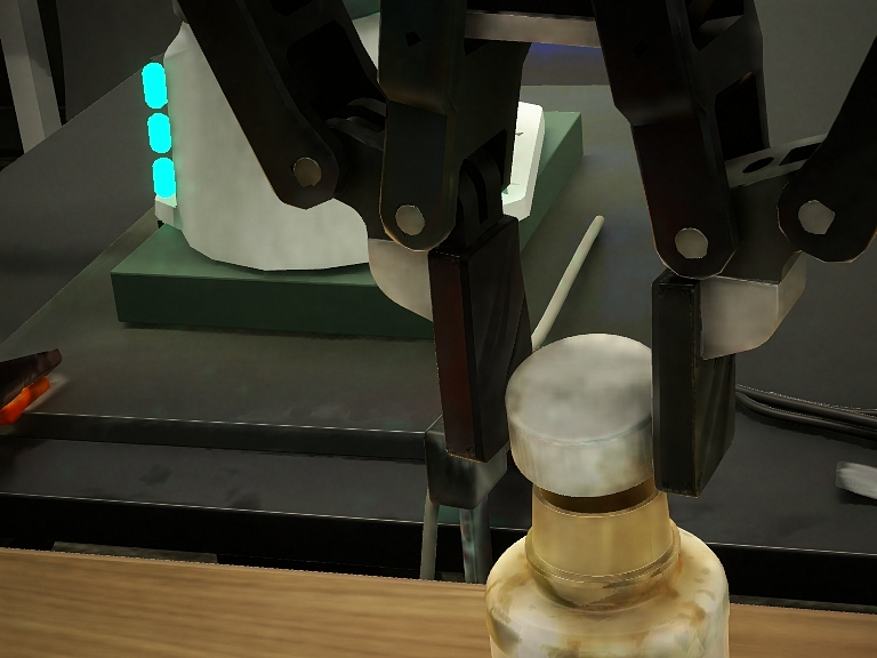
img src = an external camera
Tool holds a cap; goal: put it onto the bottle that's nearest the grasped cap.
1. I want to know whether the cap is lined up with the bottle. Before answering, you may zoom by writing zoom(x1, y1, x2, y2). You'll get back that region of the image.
zoom(460, 280, 760, 580)
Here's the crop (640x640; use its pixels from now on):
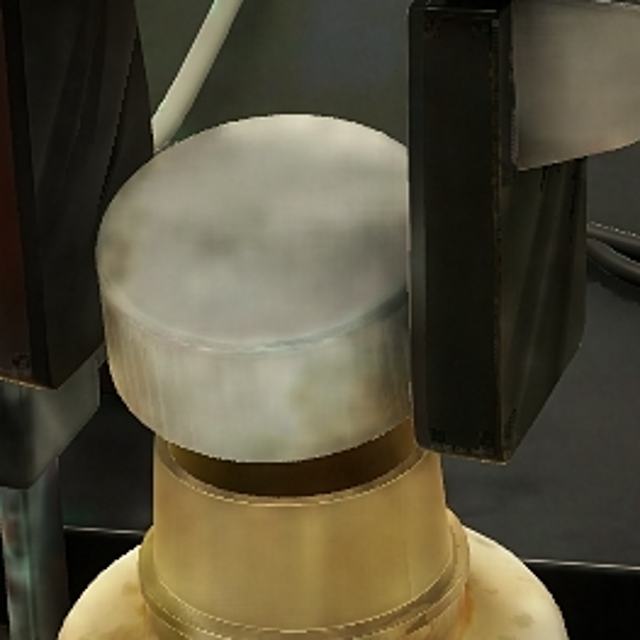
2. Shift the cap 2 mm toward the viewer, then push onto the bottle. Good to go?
Not yet. That move goes the wrong way. Tilt the cap's back end 4° to the right and 15° away from the viewer, pivoting on its lower end. Move the cap 2 mm away from the viewer. Then push it straight on.
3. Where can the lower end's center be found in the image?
(286, 337)
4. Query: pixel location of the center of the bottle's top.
(294, 429)
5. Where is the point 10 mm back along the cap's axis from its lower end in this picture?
(270, 242)
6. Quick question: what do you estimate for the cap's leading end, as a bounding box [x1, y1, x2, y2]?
[109, 218, 467, 465]
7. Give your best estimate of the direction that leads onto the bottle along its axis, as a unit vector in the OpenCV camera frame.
[0.10, 0.90, 0.42]
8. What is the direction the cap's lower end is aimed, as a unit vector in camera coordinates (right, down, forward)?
[0.18, 0.76, 0.62]
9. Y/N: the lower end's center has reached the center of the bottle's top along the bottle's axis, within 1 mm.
no
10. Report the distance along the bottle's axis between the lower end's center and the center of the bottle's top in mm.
9 mm
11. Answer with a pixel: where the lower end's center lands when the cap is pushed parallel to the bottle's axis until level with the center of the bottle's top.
(293, 440)
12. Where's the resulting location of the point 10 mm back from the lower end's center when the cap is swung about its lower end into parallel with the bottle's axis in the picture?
(278, 223)
